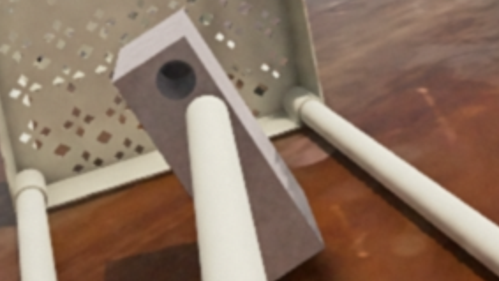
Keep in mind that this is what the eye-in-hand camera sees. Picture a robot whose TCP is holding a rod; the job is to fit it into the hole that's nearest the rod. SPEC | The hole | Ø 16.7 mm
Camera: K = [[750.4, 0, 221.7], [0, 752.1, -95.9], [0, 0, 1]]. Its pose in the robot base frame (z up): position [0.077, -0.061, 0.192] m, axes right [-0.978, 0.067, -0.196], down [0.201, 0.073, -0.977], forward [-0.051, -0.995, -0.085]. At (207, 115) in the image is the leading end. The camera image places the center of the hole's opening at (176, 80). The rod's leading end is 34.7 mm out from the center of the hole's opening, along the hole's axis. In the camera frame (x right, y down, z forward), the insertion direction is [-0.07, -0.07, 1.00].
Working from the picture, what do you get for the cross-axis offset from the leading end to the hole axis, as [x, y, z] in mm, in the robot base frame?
[10.4, 0.0, 4.8]
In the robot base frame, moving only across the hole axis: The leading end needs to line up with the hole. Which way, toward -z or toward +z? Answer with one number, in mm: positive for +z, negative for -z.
4.8
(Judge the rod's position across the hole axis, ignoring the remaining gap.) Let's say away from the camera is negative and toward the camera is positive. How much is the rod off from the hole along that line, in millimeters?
-3.5 mm
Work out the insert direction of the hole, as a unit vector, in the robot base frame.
[0.00, -1.00, 0.00]
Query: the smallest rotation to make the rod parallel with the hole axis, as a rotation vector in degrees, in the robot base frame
[5, 0, 0]
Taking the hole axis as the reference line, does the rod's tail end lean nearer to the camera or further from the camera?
further
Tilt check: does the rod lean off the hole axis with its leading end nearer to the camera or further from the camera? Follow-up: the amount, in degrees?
5 deg nearer
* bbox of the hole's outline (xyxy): [156, 60, 196, 99]
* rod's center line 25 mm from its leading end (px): (212, 147)
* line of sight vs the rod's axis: 25 deg
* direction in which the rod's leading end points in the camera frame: [-0.09, -0.16, 0.98]
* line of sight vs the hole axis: 17 deg
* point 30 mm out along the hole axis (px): (176, 104)
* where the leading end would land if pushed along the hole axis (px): (203, 85)
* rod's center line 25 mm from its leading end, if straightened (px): (210, 141)
